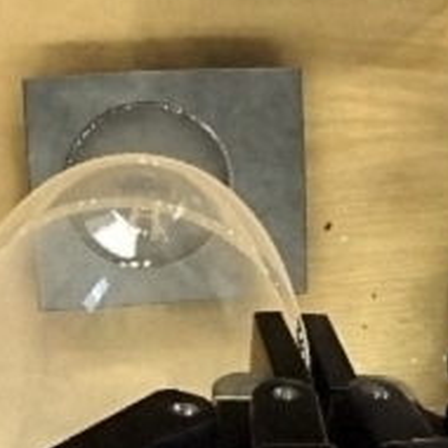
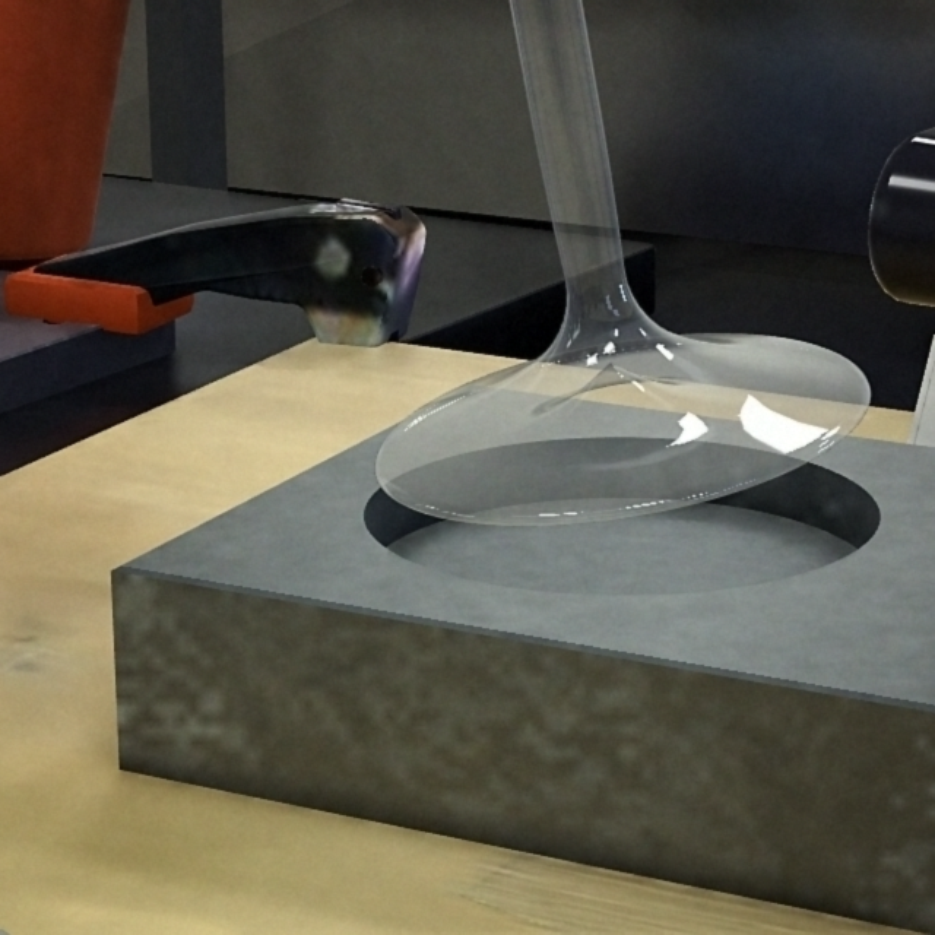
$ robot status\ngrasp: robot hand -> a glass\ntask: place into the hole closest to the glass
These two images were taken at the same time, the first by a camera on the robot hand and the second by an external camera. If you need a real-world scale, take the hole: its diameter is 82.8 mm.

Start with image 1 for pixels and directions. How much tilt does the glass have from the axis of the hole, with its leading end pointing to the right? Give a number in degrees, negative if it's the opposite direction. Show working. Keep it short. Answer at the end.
Leading end at (148, 186)
50 mm back along its center line: (145, 210)
If it were straight, that would be at (159, 195)
The difference has a component of 14.0 px to the left
At about 2.44 px/mm, that's 14.0 / 2.44 = 5.7 mm
Its rear end leans asin(5.7 / 50) = 7° that way, so its leading end points to the right
Final answer: 7
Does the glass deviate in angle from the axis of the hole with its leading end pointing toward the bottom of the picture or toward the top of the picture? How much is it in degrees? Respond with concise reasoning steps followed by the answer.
Leading end at (148, 186)
50 mm back along its center line: (145, 210)
If it were straight, that would be at (159, 195)
The difference has a component of 15.6 px toward the bottom of the picture
At about 2.44 px/mm, that's 15.6 / 2.44 = 6.4 mm
Its rear end leans asin(6.4 / 50) = 7° that way, so its leading end points toward the top of the picture
Final answer: Up, 7°
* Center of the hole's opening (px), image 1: (146, 185)
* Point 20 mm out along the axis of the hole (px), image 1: (150, 188)
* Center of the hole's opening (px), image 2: (621, 510)
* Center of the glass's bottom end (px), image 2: (621, 431)
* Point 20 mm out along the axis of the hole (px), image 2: (621, 390)
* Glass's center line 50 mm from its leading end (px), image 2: (570, 131)
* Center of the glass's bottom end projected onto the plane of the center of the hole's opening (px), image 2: (621, 509)
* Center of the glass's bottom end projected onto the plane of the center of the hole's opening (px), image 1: (146, 184)
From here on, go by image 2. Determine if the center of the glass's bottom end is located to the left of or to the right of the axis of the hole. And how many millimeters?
Right, 0.1 mm
